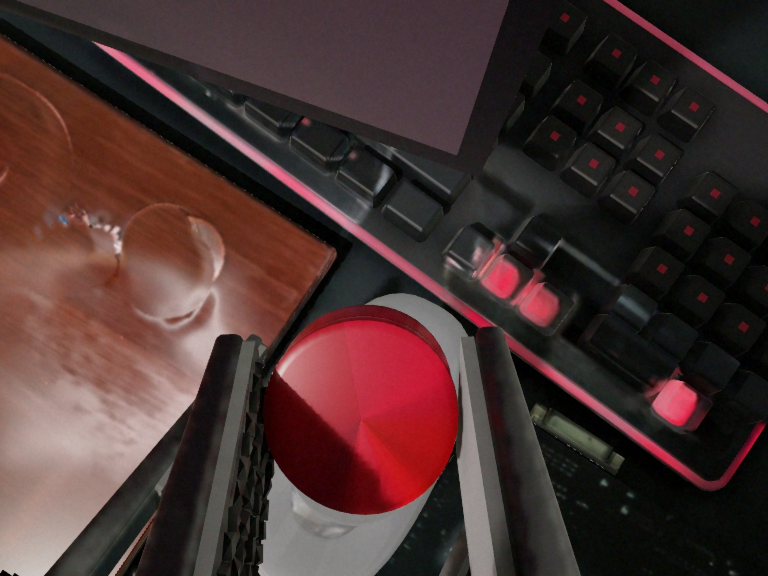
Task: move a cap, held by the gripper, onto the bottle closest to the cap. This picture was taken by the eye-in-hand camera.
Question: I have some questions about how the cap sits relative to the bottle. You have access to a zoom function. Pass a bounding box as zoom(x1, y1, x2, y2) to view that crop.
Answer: zoom(130, 186, 520, 576)
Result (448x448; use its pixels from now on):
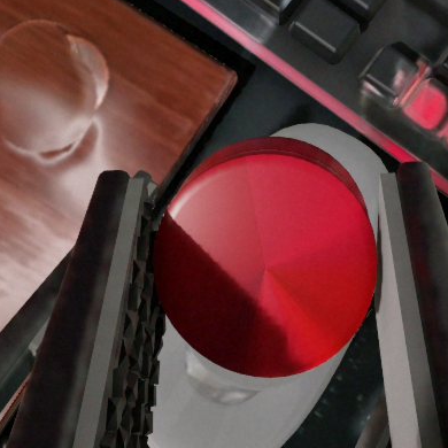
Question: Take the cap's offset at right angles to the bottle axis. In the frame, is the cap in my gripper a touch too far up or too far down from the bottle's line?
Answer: up
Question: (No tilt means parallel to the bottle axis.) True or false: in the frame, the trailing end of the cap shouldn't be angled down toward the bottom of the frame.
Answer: True
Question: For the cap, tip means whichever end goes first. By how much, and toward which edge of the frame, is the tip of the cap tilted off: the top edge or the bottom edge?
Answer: 14° toward the top edge
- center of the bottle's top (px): (260, 309)
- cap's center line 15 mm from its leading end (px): (266, 262)
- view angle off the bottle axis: 3°
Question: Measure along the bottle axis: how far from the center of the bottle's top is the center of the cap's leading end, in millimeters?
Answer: Unclear when looking along the axis: probably 0 to 16 mm. A look from the side would help.
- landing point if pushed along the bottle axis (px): (270, 239)
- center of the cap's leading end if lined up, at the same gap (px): (258, 314)
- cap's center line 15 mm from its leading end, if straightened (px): (269, 235)
